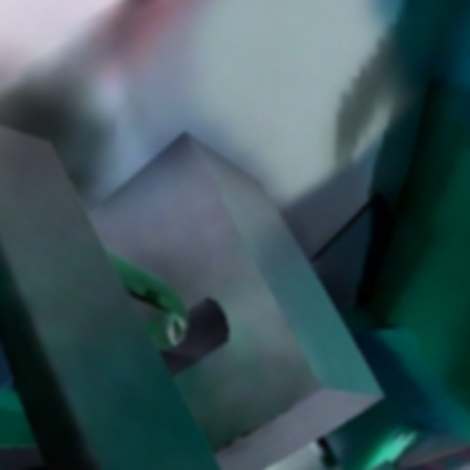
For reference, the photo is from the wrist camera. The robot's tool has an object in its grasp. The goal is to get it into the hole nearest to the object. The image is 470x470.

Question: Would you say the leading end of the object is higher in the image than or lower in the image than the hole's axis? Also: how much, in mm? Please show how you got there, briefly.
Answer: Leading end at (173, 330), hole at (182, 342)
Gap along the axis ≈ 3.1 mm
Pushed straight in, it lands at (180, 332)
Its miss has a component of 9.8 px toward the top of the picture
Scale that way ≈ 4.13 px/mm
Offset = 9.8 / 4.13 = 2.4 mm
Answer: higher, 2.4 mm

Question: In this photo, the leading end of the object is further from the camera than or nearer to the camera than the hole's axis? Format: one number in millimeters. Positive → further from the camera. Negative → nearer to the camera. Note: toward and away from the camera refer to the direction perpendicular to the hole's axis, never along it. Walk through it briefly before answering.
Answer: Leading end at (173, 330), hole at (182, 342)
Gap along the axis ≈ 3.1 mm
Pushed straight in, it lands at (180, 332)
Its miss has a component of 5.0 px further from the camera
Scale that way ≈ 3.38 px/mm
Offset = 5.0 / 3.38 = 1.5 mm
Answer: 1.5
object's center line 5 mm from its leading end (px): (160, 325)
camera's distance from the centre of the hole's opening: 16.5 cm
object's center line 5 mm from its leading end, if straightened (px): (160, 326)
